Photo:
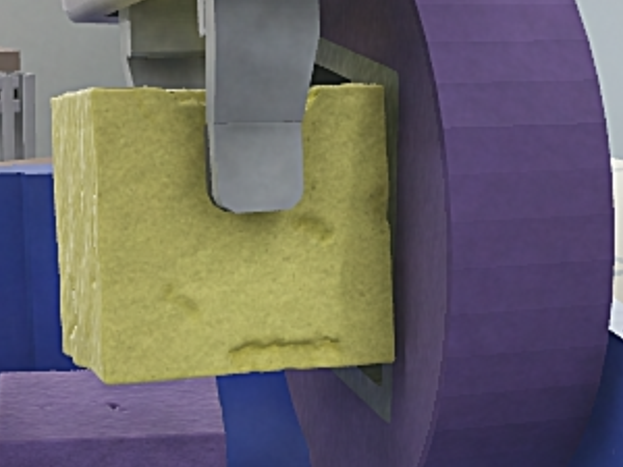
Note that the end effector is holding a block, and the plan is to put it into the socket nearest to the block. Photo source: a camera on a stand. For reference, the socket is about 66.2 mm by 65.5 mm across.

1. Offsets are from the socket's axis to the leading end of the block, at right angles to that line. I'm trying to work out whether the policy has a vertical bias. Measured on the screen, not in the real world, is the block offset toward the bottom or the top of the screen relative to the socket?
Bottom
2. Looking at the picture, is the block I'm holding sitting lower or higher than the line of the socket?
lower
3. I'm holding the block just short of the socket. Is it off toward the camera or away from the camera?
It's off toward the camera.
